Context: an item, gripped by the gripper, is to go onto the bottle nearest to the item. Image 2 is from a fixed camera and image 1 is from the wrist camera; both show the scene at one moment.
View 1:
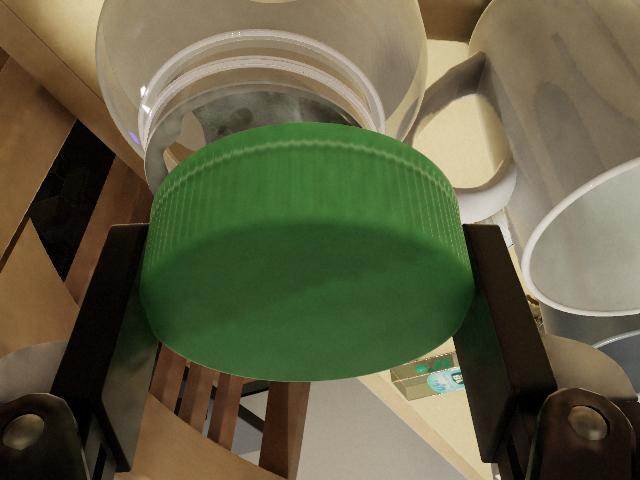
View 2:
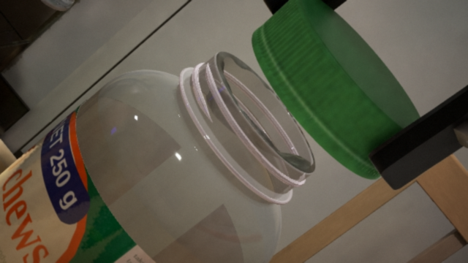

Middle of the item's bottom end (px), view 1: (306, 232)
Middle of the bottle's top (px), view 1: (263, 178)
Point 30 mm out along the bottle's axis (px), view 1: (260, 297)
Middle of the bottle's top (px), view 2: (267, 111)
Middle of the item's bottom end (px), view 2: (317, 103)
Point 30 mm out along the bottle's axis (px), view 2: (341, 52)
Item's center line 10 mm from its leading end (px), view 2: (341, 82)
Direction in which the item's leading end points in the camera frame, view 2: [-0.71, 0.61, 0.34]
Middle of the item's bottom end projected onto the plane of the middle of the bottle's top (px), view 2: (279, 132)
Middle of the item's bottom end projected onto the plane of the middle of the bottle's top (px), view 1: (304, 177)

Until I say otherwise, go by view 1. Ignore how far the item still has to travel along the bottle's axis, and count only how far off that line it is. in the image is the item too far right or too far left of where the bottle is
too far right

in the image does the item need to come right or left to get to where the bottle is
left

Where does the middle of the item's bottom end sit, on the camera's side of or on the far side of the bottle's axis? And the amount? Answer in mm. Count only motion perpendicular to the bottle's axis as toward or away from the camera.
0.4 mm to the camera's side

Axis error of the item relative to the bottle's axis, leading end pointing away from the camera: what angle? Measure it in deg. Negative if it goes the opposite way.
-4

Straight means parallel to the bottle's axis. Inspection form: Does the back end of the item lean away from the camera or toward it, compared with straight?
The back end leans 4° away from the camera.

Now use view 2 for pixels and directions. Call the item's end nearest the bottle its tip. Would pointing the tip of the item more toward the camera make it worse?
No
